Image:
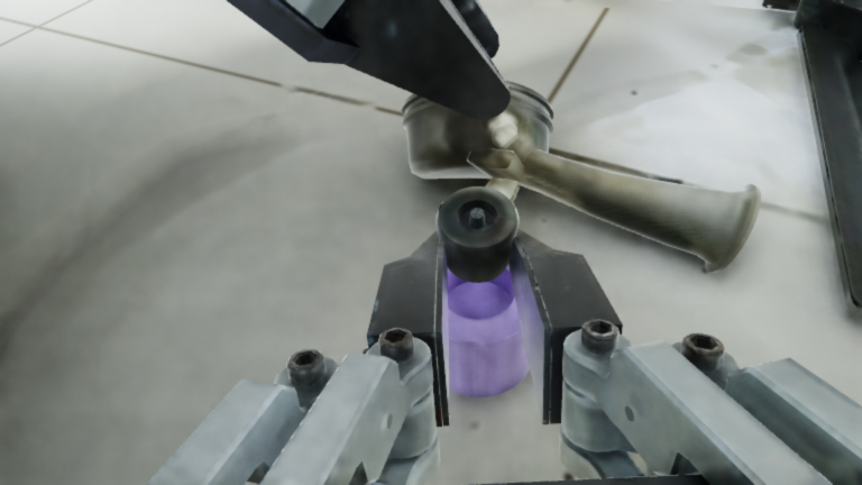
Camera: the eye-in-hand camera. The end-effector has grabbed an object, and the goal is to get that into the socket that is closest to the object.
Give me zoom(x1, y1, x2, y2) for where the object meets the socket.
zoom(370, 160, 580, 370)
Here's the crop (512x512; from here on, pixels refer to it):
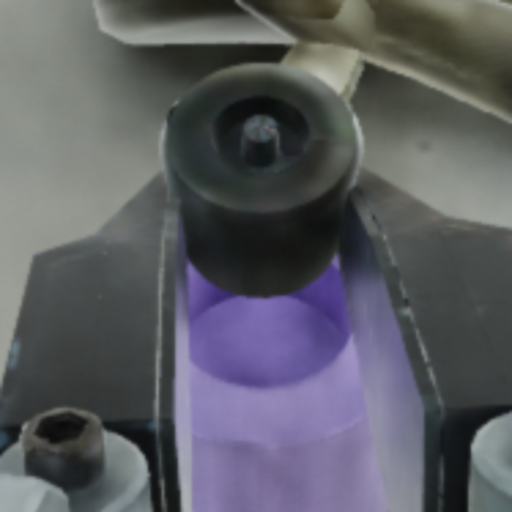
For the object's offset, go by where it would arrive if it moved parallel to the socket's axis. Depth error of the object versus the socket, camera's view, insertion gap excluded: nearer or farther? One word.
nearer
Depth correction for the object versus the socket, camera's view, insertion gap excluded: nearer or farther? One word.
farther
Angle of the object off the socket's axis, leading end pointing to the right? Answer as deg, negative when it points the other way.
-0.7
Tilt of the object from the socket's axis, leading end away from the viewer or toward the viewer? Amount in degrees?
away, 6.8°
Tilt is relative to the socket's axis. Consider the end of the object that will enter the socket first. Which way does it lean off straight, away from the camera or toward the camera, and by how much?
Away from the camera, 6.8°
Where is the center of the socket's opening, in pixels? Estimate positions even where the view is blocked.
(261, 308)
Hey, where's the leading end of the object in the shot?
(260, 236)
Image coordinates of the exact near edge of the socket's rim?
(262, 388)
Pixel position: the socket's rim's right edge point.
(355, 307)
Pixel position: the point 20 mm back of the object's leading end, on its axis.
(260, 127)
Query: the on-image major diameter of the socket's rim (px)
187 px
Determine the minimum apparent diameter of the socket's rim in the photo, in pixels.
150 px
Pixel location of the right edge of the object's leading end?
(340, 235)
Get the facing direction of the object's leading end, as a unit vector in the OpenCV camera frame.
[0.07, 0.57, 0.82]
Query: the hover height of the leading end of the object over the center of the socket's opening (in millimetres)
17.1 mm
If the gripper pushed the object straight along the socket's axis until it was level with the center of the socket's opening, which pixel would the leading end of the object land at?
(262, 325)
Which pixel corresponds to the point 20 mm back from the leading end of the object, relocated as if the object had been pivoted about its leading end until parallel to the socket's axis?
(257, 109)
